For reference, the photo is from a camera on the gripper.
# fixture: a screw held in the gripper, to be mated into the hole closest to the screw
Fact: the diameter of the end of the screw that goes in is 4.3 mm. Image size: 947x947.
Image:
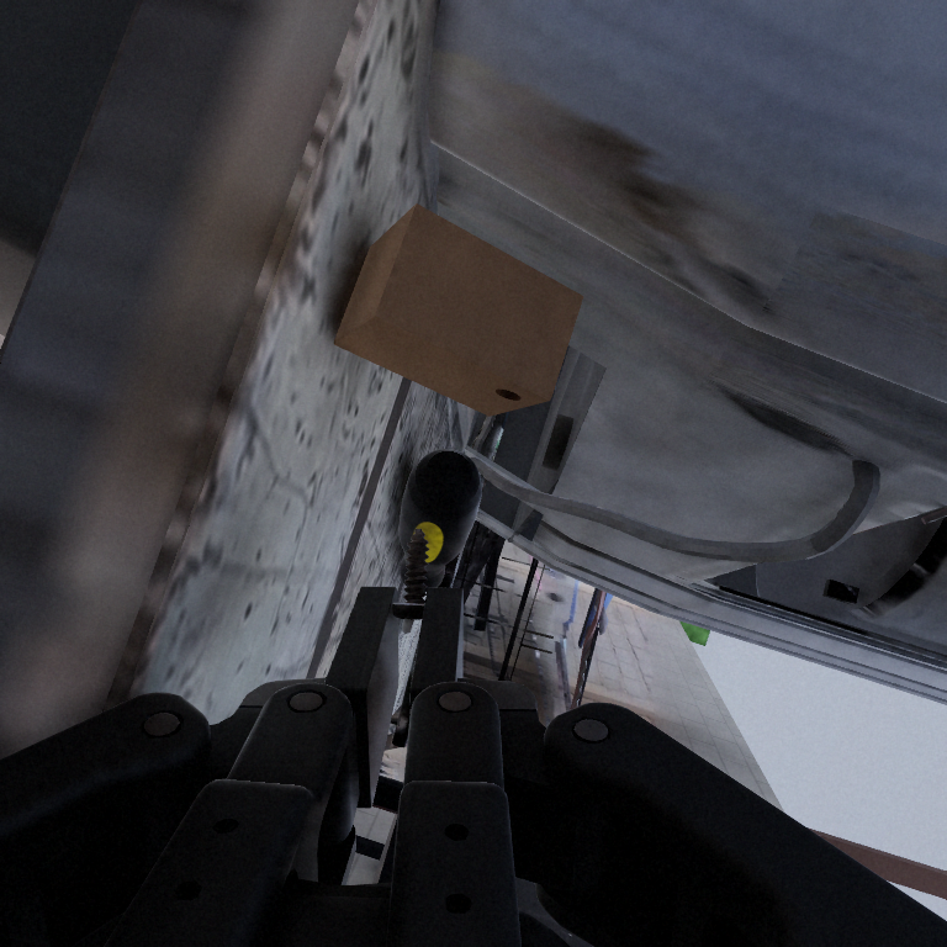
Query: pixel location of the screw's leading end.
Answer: (418, 528)

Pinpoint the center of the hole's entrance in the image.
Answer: (508, 394)

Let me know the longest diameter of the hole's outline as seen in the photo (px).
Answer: 27 px

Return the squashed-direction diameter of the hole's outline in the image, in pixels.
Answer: 8 px

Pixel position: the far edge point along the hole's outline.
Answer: (506, 398)

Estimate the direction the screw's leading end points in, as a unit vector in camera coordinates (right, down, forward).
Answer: [0.05, -0.98, 0.18]

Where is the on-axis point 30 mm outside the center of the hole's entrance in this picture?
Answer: (459, 542)

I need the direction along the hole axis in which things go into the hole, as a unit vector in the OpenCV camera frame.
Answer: [0.31, -0.93, 0.20]

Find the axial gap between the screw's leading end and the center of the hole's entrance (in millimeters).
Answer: 30 mm

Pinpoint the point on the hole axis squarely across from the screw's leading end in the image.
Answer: (460, 541)

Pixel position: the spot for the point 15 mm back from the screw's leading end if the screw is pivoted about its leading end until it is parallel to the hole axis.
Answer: (392, 605)

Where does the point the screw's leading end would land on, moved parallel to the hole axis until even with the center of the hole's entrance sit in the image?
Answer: (467, 385)

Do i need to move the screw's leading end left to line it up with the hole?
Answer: No

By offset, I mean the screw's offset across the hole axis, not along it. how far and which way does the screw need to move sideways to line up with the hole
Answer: 8 mm right

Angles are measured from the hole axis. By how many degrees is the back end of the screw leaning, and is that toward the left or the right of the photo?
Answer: 15°, toward the right.

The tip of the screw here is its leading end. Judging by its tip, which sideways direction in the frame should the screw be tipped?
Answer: Right

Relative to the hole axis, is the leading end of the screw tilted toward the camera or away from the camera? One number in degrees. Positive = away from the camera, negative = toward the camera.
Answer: -1
